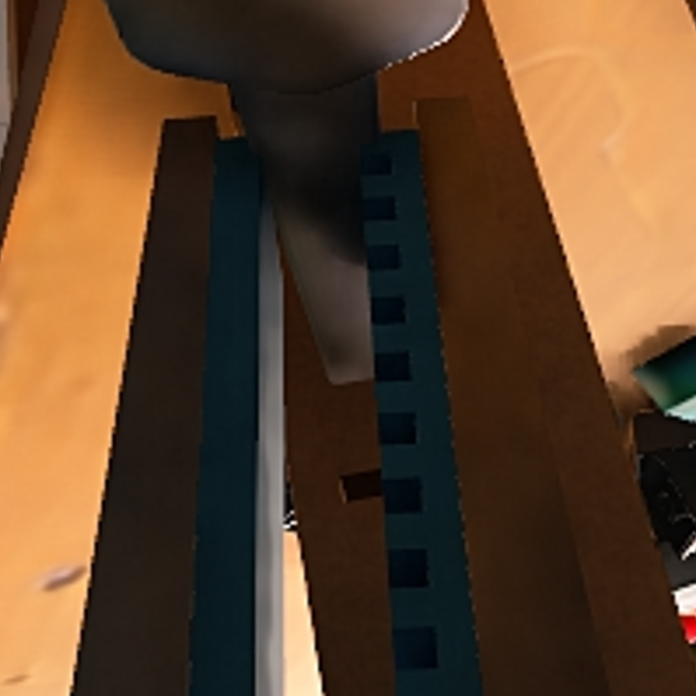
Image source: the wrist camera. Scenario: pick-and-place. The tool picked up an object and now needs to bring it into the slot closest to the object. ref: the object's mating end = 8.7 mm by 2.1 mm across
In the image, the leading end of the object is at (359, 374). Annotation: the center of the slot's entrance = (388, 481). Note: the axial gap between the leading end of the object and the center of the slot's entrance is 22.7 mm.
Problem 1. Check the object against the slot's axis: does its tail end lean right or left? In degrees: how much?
right, 0.7 degrees
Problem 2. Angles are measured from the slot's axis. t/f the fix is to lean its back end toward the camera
true
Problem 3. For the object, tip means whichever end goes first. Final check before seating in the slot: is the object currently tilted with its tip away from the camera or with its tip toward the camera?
It is tilted with its tip 2.5° toward the camera.
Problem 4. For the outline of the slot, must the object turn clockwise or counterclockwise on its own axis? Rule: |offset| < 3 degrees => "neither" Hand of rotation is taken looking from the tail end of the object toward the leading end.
counterclockwise
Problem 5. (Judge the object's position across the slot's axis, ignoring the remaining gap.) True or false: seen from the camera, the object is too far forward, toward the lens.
False
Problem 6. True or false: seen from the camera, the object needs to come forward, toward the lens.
True
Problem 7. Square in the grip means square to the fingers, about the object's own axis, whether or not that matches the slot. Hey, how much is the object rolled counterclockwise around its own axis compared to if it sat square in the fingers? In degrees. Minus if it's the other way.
0.5
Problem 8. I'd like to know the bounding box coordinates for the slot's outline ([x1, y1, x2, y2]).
[338, 459, 438, 502]
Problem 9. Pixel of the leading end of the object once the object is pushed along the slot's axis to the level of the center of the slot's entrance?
(379, 472)
